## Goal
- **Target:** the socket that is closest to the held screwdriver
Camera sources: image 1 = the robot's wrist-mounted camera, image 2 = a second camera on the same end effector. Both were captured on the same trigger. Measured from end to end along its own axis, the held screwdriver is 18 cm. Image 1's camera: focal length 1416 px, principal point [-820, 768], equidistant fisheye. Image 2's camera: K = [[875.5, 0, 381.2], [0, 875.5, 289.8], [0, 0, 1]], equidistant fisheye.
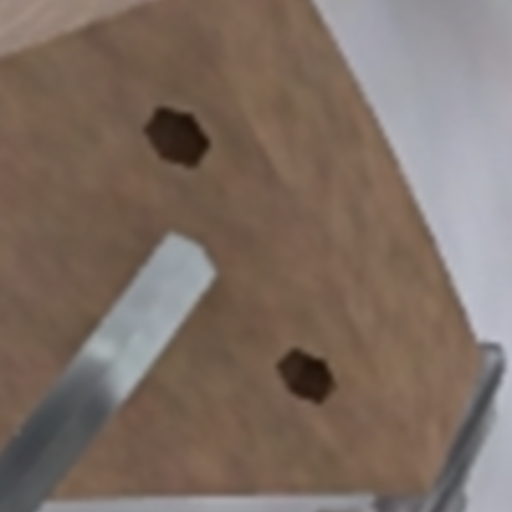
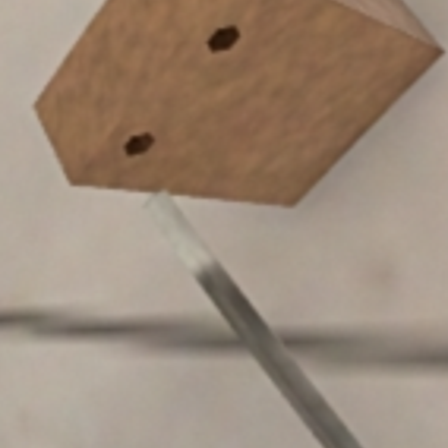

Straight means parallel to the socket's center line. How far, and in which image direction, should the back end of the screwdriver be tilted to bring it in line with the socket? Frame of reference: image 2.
5° to the left
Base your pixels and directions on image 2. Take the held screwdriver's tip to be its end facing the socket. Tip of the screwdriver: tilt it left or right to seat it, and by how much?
Right by 5°
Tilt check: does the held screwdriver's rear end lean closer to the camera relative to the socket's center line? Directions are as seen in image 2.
no
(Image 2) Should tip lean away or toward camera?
away
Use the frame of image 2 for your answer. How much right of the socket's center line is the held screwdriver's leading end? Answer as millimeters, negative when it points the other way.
-2
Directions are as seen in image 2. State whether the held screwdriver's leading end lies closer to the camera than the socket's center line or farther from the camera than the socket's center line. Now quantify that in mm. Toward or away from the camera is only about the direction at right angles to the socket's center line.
9 mm closer
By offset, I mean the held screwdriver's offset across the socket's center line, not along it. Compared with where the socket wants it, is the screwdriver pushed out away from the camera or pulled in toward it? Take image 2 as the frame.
Pulled in
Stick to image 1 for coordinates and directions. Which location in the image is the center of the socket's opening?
[177, 137]
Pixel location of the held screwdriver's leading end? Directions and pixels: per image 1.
[187, 259]
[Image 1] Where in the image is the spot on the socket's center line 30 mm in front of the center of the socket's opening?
[64, 307]
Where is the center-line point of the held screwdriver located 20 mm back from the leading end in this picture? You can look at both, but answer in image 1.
[86, 399]
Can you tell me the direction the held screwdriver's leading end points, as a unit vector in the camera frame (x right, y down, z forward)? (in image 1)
[0.69, -0.72, -0.07]
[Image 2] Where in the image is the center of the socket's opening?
[138, 144]
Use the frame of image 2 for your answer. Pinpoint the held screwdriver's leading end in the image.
[156, 200]
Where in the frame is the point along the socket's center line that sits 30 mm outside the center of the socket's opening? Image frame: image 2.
[198, 250]
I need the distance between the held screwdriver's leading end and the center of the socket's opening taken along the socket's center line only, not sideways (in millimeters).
20
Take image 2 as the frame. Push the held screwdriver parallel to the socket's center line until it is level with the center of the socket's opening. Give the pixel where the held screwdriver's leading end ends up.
[117, 129]
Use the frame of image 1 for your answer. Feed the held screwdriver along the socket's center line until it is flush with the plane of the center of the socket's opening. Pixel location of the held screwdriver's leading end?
[253, 147]
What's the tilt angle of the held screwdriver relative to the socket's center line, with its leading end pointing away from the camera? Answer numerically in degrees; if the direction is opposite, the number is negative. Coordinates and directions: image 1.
-7
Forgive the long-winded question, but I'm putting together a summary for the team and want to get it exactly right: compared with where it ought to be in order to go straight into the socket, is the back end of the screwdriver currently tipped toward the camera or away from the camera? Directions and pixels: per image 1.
Away
